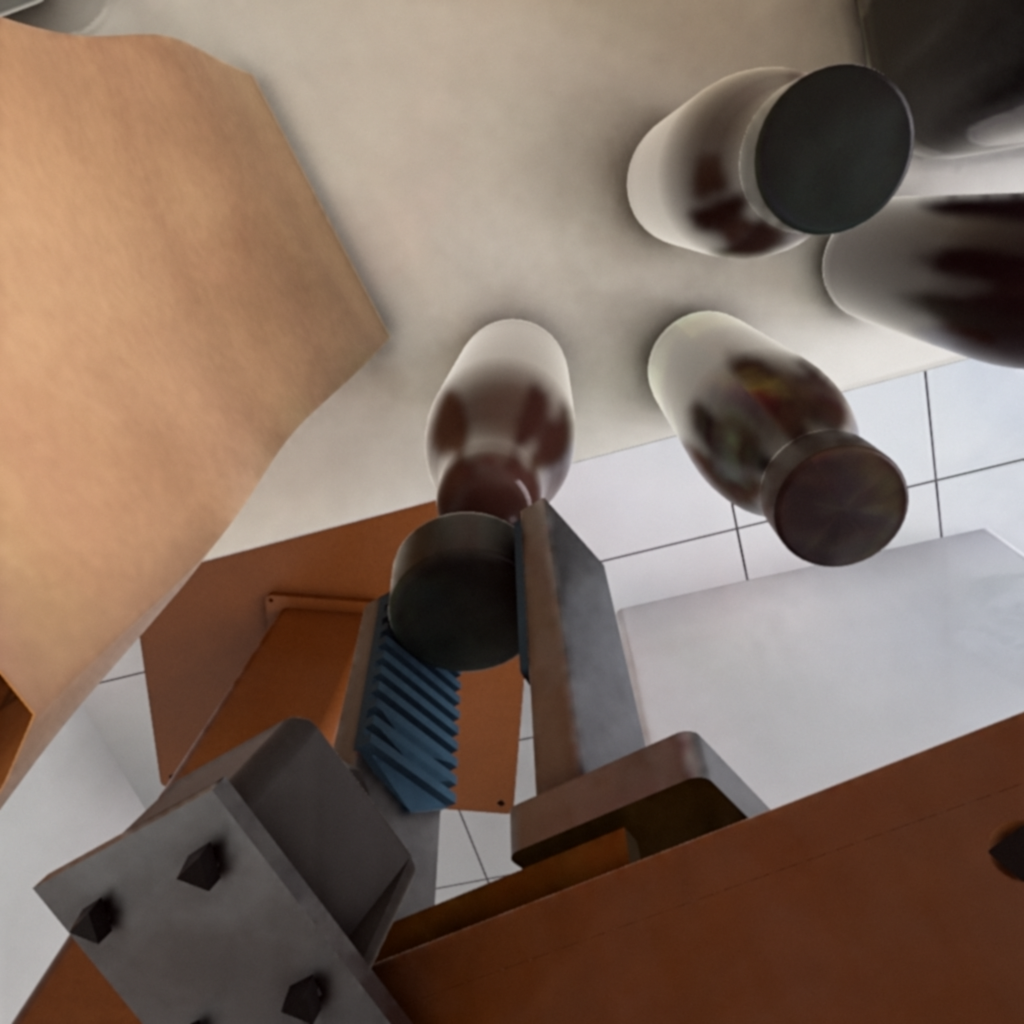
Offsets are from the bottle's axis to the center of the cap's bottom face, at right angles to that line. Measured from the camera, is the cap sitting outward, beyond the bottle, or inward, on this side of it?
Outward

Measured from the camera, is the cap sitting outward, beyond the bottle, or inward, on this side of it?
Outward

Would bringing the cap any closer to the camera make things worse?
No

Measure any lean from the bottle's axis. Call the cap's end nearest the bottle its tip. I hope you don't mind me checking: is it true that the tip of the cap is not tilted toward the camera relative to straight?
No

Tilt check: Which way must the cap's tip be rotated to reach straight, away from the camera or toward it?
The tip must be rotated 8° away from the camera.

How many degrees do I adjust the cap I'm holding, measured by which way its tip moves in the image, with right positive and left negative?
8°

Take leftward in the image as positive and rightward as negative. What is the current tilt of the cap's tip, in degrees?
8°

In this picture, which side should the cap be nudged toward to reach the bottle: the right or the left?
It should be nudged toward the right.

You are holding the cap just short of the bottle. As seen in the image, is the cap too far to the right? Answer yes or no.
No

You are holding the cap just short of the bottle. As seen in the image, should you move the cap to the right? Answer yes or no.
Yes
